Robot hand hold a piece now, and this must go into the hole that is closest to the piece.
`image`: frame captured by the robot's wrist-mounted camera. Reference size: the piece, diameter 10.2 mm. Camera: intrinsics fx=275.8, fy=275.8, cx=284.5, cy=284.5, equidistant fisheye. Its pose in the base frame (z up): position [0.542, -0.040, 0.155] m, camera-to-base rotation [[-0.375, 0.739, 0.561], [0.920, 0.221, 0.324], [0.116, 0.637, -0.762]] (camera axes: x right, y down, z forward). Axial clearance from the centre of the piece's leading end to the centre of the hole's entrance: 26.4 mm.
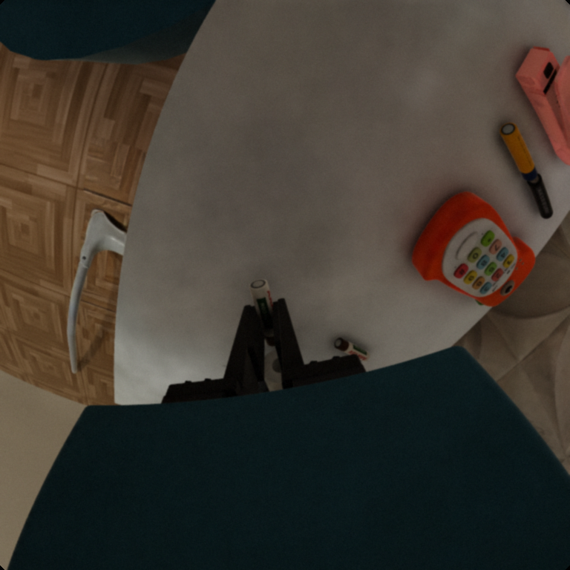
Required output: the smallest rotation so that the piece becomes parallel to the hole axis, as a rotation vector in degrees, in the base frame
[-4, 6, 0]

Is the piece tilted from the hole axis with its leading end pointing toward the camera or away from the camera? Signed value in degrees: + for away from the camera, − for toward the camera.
-7.5

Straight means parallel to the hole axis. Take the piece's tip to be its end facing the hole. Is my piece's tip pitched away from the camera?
No.

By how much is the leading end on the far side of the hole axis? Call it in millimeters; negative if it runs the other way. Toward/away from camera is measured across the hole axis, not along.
0.0

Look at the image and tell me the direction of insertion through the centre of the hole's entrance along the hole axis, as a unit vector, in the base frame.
[0.86, 0.52, 0.00]

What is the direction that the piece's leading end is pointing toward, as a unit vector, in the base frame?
[0.85, 0.52, 0.13]

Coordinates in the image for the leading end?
(274, 342)

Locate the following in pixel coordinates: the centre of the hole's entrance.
(281, 364)

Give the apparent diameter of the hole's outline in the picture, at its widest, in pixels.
19

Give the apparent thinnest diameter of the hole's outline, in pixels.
15

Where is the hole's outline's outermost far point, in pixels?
(279, 357)

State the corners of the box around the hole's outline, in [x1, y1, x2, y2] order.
[271, 357, 290, 372]

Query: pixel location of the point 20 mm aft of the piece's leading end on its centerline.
(267, 318)

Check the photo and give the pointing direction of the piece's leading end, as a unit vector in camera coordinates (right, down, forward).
[0.17, 0.82, 0.54]

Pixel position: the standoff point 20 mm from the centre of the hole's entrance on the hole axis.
(276, 348)

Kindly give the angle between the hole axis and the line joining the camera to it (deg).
33.8

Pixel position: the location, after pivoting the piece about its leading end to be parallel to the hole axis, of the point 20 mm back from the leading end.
(268, 321)

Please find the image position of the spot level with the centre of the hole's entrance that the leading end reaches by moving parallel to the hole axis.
(281, 364)

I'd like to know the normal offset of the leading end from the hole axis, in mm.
0.2
